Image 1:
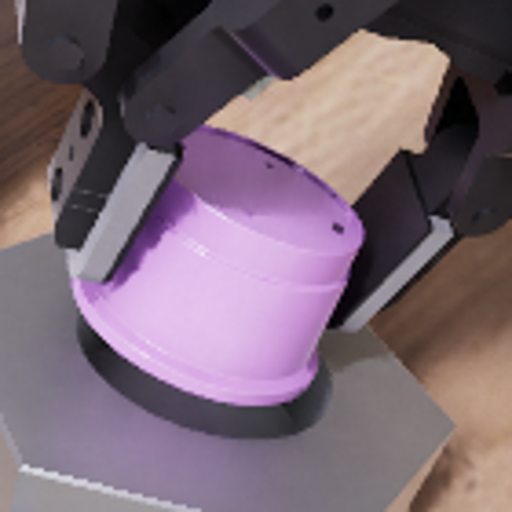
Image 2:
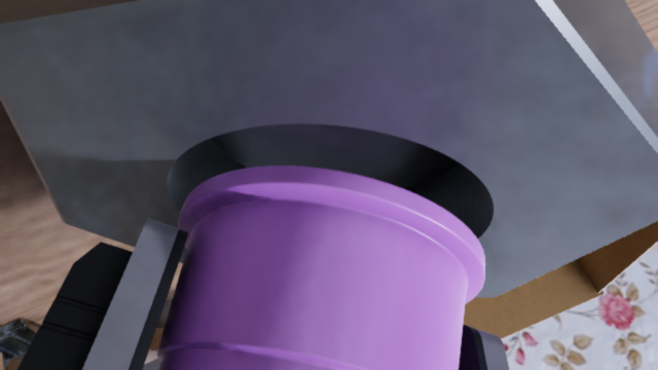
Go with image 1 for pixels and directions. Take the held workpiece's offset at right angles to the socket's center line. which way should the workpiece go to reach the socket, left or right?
right
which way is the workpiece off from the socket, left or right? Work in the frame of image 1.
left
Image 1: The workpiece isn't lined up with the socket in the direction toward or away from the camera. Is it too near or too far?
Too far
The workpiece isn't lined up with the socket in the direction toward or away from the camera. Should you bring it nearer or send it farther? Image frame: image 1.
Nearer
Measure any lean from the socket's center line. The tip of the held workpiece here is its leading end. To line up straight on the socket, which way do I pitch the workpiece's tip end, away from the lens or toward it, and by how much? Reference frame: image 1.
Away from the lens, 2°
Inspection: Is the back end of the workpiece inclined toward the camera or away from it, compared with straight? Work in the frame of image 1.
The back end is inclined 2° away from the camera.
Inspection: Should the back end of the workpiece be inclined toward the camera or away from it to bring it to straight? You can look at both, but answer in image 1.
The back end should be inclined 2° toward the camera.
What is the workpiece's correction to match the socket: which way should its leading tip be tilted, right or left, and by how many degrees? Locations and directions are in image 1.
Right, 6 degrees
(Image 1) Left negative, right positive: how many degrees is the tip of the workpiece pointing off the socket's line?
-6°
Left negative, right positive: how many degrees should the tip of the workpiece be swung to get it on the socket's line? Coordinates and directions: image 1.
6°
